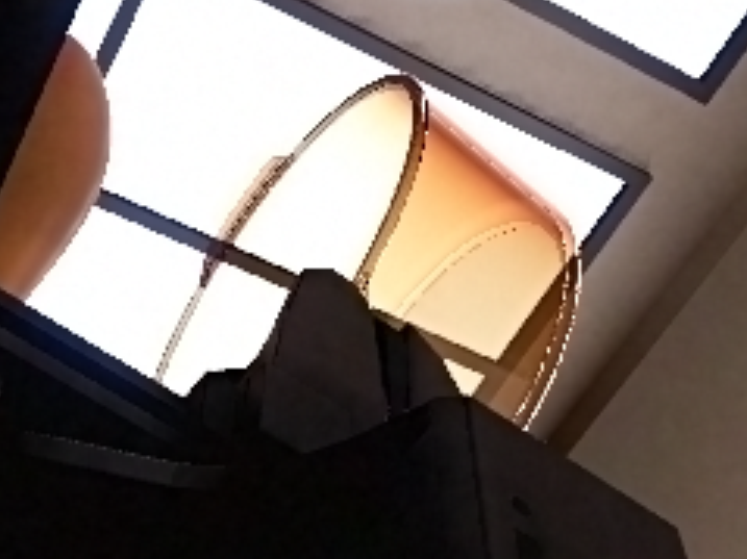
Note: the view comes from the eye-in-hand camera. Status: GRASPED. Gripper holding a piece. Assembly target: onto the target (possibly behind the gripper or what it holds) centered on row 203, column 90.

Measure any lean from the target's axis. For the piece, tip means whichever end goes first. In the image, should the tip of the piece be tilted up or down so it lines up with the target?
down

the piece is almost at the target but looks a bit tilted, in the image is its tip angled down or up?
its tip is angled up.

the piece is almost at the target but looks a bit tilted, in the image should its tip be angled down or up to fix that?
its tip should be angled down.
